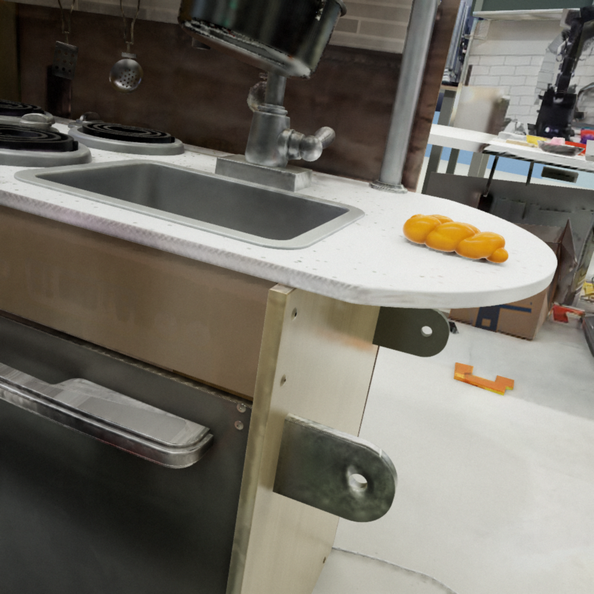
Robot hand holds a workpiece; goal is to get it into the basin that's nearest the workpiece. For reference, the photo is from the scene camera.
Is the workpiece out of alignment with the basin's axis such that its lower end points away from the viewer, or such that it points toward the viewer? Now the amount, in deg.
3° toward
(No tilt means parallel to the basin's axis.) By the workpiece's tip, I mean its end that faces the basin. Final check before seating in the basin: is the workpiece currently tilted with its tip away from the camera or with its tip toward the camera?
It is tilted with its tip 3° toward the camera.
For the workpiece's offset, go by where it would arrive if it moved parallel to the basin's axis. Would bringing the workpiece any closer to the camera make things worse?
No
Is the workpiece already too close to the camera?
No
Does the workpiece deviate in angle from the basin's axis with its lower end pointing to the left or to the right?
Left
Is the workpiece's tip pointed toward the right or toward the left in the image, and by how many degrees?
Toward the left, 13°
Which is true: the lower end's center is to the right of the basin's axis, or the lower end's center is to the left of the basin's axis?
Right
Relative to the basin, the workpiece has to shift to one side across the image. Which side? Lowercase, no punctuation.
left
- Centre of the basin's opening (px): (201, 192)
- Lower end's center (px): (244, 57)
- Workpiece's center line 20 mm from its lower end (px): (252, 32)
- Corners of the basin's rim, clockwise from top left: (25, 174), (150, 161), (354, 208), (283, 242)
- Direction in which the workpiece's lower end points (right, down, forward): [-0.35, 0.90, 0.26]
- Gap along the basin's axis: 111.5 mm
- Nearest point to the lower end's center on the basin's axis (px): (214, 51)
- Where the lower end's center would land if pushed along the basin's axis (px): (230, 191)
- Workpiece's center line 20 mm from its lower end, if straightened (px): (247, 30)
